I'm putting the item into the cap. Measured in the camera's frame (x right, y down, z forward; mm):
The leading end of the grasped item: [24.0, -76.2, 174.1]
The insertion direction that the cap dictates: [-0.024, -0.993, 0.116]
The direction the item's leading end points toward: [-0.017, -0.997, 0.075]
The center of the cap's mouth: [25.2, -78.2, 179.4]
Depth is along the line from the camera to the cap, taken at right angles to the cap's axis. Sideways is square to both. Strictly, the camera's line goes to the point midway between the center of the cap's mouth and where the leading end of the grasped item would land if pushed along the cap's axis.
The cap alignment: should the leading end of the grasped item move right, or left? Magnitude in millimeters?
right, 0.4 mm

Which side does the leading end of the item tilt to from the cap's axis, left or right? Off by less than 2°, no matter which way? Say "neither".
neither

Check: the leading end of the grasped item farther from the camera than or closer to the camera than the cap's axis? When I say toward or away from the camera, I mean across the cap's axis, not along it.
closer

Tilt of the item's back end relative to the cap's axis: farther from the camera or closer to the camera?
farther
